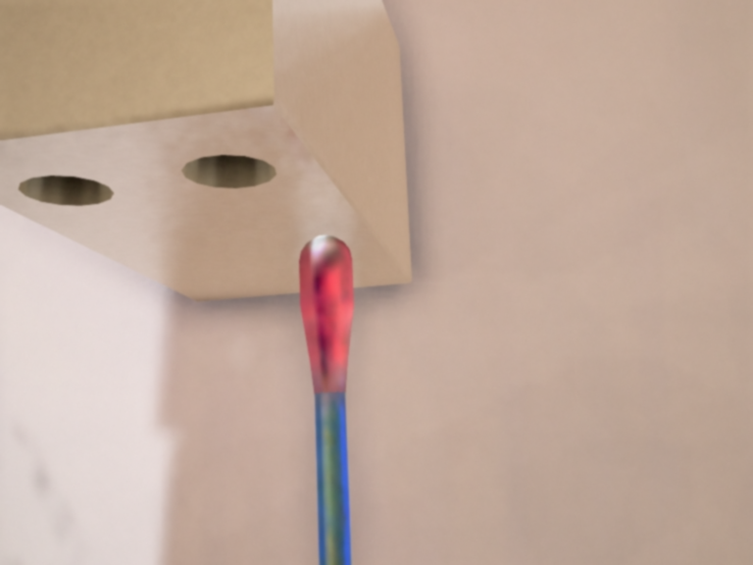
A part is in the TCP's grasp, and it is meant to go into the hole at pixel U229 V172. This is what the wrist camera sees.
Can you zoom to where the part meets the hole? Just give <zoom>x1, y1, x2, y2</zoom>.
<zoom>0, 105, 460, 565</zoom>
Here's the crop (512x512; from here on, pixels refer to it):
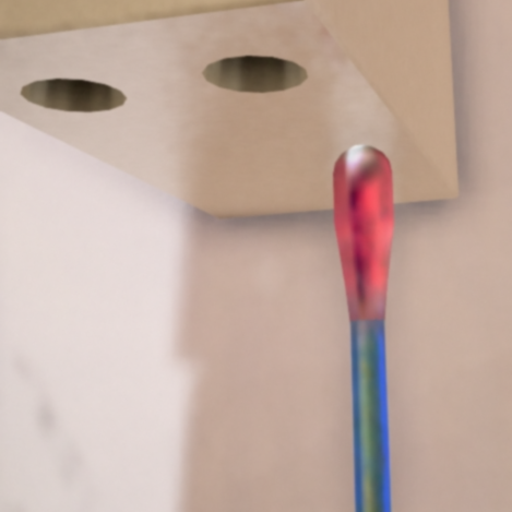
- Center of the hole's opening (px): x=255, y=75
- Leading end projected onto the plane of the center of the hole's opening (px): x=360, y=101
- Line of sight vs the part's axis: 74.4 degrees
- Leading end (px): x=361, y=145
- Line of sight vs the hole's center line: 69.6 degrees
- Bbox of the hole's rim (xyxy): [202, 55, 307, 92]
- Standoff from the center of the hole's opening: 4.7 mm
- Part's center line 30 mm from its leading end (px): x=371, y=452

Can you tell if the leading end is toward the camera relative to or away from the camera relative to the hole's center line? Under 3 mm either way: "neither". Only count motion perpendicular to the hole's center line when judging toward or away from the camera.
Away
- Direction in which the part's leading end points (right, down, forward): [-0.04, -0.98, 0.22]
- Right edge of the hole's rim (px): x=308, y=74
